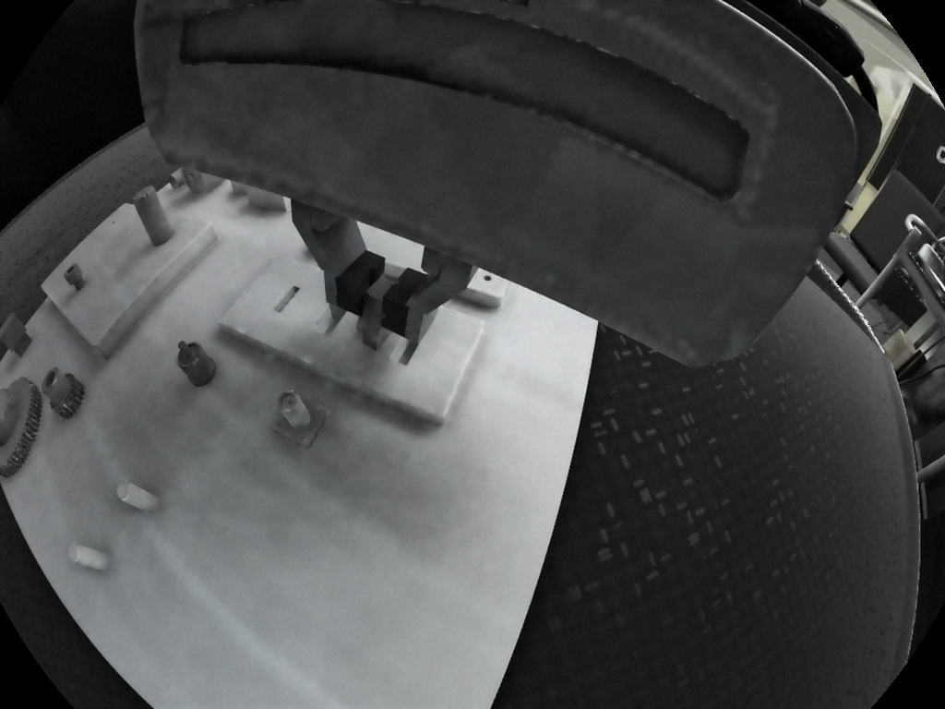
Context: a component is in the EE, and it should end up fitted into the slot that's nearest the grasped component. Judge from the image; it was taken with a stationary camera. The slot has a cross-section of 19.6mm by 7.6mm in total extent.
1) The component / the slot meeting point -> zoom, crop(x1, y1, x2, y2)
crop(320, 270, 460, 410)
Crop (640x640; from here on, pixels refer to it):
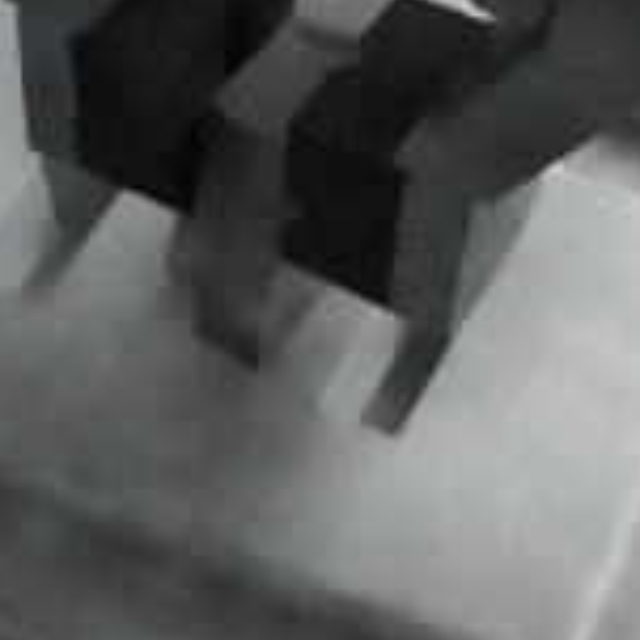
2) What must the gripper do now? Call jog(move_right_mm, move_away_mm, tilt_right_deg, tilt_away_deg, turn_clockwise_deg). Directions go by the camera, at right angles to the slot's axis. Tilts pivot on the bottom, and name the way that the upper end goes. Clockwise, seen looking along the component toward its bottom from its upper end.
jog(9.8, -6.3, -6, 5, -8)
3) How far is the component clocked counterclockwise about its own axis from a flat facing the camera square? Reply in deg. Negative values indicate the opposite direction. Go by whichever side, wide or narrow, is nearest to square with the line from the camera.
-35
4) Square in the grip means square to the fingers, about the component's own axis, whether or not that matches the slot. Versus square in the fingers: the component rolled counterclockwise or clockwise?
Clockwise
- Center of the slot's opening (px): (405, 339)
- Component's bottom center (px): (288, 282)
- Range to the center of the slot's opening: 14.8 cm
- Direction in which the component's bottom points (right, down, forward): [-0.21, 0.52, 0.83]
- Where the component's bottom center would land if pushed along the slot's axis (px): (290, 295)
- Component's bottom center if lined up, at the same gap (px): (404, 325)
